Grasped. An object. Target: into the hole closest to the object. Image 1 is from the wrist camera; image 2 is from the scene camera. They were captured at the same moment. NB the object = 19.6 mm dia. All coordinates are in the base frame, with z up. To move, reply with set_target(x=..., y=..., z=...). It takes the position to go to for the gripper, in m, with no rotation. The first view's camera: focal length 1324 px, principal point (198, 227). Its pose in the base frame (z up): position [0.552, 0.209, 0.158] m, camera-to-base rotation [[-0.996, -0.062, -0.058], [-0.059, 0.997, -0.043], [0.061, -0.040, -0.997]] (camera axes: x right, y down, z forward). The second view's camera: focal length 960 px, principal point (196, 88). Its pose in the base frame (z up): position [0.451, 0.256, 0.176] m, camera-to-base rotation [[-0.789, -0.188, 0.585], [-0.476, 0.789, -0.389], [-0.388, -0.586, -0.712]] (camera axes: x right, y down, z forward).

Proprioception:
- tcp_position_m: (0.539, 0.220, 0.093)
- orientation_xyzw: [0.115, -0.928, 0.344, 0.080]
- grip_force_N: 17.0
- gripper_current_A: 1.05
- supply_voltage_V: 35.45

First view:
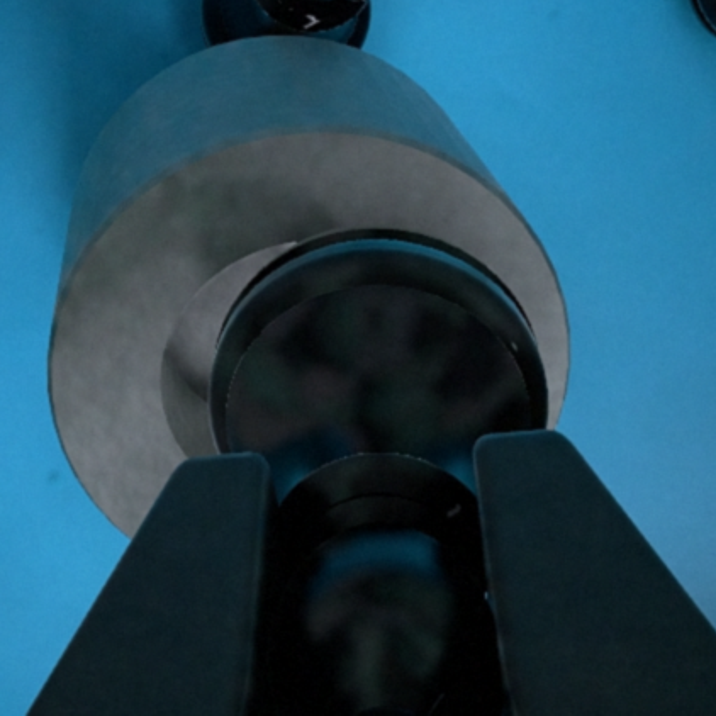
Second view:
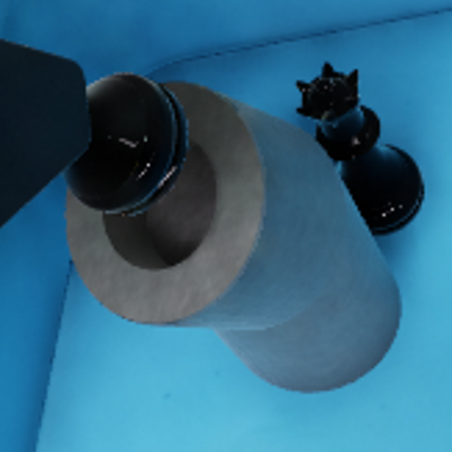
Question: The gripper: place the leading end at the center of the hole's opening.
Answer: set_target(x=0.541, y=0.222, z=0.081)
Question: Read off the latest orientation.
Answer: [0.115, -0.928, 0.344, 0.080]
